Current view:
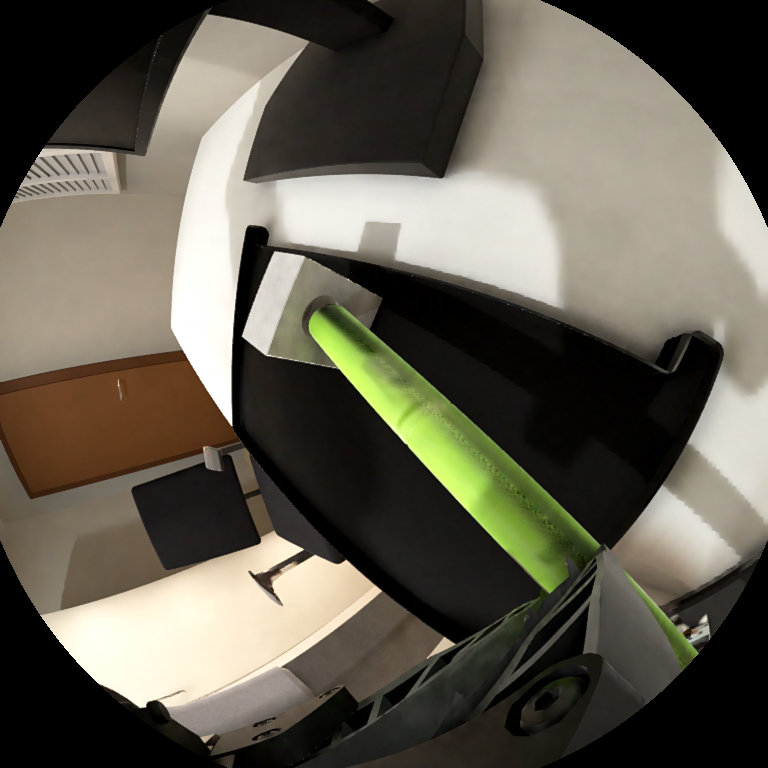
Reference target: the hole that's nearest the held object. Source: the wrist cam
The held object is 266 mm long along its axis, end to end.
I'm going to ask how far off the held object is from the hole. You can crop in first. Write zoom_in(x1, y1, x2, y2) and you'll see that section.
zoom_in(280, 220, 530, 470)
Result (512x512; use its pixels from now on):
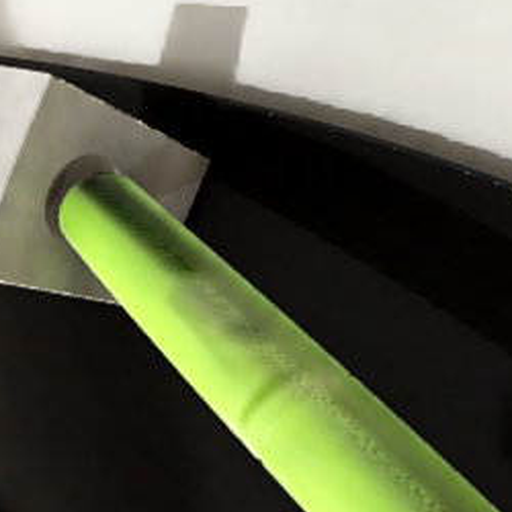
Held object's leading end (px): [94, 207]
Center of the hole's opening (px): [84, 200]
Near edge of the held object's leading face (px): [64, 192]
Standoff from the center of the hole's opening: 3 mm
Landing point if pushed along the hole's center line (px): [88, 204]
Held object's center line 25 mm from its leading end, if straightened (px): [171, 242]
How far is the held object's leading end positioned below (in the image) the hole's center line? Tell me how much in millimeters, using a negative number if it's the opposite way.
1
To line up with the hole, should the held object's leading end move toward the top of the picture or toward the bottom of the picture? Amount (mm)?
1 mm up
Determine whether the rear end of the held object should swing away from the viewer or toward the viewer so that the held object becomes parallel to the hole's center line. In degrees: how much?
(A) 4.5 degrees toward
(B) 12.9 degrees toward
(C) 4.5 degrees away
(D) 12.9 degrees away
C
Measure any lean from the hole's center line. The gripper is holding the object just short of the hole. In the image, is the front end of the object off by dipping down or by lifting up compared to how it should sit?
up
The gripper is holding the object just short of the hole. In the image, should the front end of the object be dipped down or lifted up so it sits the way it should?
down
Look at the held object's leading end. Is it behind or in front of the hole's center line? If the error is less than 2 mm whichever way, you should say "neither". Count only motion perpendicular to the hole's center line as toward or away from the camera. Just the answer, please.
neither
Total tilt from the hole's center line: 13.6 degrees
